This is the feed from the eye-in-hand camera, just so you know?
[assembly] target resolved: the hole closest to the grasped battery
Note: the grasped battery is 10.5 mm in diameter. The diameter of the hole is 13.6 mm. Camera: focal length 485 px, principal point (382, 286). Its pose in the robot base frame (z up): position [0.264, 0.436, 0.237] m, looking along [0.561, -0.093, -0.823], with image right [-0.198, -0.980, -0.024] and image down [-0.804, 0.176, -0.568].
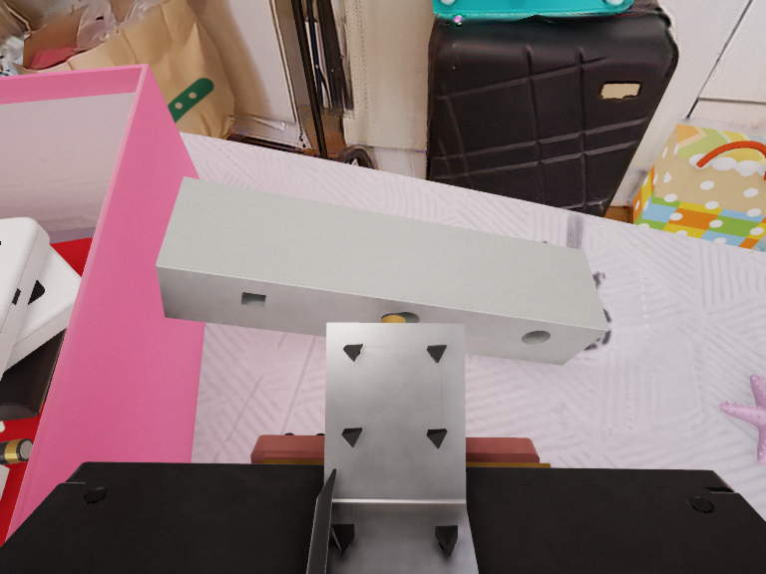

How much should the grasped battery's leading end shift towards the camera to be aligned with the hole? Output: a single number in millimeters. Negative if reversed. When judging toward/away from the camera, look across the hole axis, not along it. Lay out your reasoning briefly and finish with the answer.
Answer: Leading end at (393, 318), hole at (404, 320)
Gap along the axis ≈ 4.8 mm
Pushed straight in, it lands at (392, 308)
Its miss has a component of 11.7 px closer to the camera
Scale that way ≈ 1.19 px/mm
Offset = 11.7 / 1.19 = 9.8 mm
Answer: -9.8
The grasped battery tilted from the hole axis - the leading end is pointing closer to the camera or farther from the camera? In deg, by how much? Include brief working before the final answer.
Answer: If it were straight, the grasped battery would be seen about 59° from end-on
It's seen about 62° from end-on
Its tail end leans 62 - 59 = 3° farther from the camera, so its leading end points closer to the camera
Answer: Closer, 3 deg
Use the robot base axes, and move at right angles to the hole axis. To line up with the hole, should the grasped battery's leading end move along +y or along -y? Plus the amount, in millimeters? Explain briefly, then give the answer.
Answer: Move right ≈ 4.9 mm, along [-0.19, -0.98, 0.02]
Move farther from the camera ≈ 9.8 mm, along [0.00, -0.02, -1.00]
y: 4.9 × -0.98 + 9.8 × -0.02 = -5.0 mm
Answer: -y, 5.0 mm
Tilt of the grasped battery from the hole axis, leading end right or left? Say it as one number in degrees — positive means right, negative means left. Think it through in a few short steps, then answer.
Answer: Leading end at (393, 318)
10 mm back along its center line: (393, 339)
If it were straight, that would be at (393, 339)
The difference has a component of 0.4 px left
At about 2.43 px/mm, that's 0.4 / 2.43 = 0.2 mm
Its tail end leans asin(0.2 / 10) = 1° that way, so its leading end points right
Answer: +1
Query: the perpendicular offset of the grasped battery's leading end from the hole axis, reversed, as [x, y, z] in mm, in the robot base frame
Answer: [-1.0, -5.1, -9.7]
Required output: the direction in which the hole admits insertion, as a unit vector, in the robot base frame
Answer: [0.98, -0.19, 0.00]
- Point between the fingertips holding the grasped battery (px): (393, 368)
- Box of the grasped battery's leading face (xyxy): [380, 312, 405, 324]
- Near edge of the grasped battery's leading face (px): (392, 312)
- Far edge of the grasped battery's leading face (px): (393, 324)
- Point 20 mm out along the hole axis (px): (406, 360)
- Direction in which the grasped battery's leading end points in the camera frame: [0.00, -0.85, 0.53]
